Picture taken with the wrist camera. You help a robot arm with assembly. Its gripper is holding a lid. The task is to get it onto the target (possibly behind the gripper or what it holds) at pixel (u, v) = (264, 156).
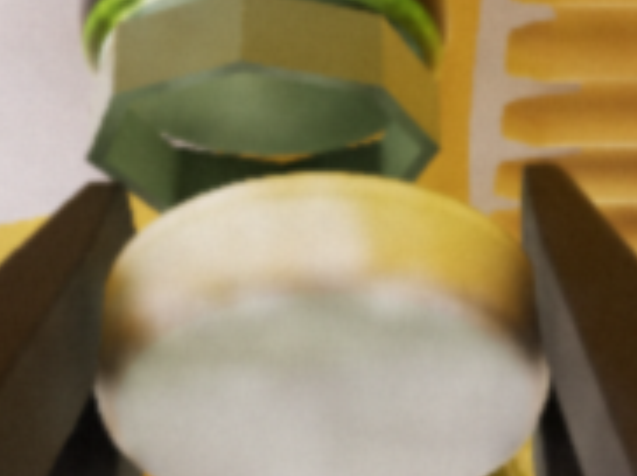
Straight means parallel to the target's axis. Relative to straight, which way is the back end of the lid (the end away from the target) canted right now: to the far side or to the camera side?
Camera side
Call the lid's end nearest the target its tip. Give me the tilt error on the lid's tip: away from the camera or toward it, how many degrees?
Away from the camera, 14°
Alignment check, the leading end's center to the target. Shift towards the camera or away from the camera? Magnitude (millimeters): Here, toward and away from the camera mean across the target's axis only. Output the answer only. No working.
0.4 mm towards
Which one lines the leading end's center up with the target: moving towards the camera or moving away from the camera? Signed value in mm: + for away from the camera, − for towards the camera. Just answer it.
-0.4
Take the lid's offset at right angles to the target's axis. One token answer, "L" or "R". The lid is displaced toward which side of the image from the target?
R
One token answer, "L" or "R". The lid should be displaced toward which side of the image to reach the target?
L
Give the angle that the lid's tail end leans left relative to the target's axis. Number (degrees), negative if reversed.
0
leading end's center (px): (326, 312)
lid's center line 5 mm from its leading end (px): (326, 367)
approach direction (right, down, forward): [-0.06, -0.91, 0.42]
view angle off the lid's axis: 54 degrees
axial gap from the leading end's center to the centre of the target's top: 12.9 mm
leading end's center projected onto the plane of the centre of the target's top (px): (326, 160)
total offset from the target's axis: 4.8 mm
